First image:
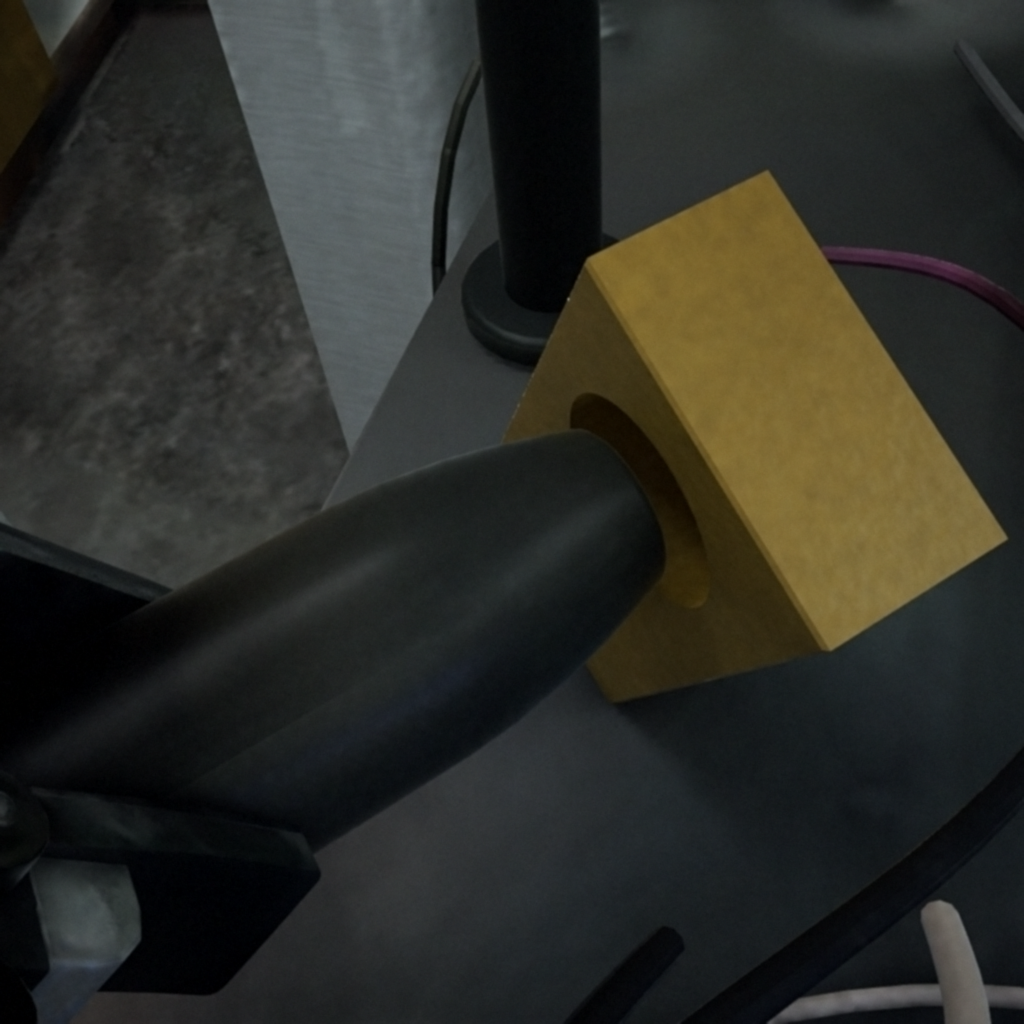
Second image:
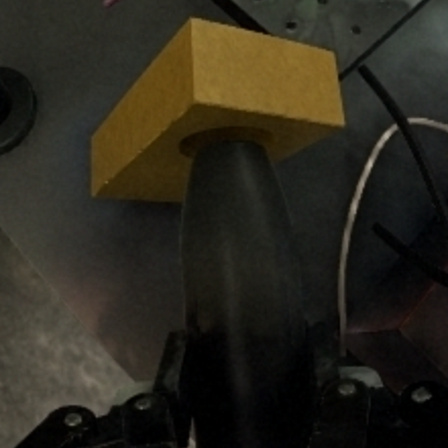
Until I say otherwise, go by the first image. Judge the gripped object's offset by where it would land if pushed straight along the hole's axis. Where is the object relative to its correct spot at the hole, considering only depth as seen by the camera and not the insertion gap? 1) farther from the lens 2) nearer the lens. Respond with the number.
2
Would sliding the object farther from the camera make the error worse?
No
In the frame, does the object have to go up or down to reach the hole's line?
It has to go down in the frame.
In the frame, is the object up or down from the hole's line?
It's up from the line in the frame.
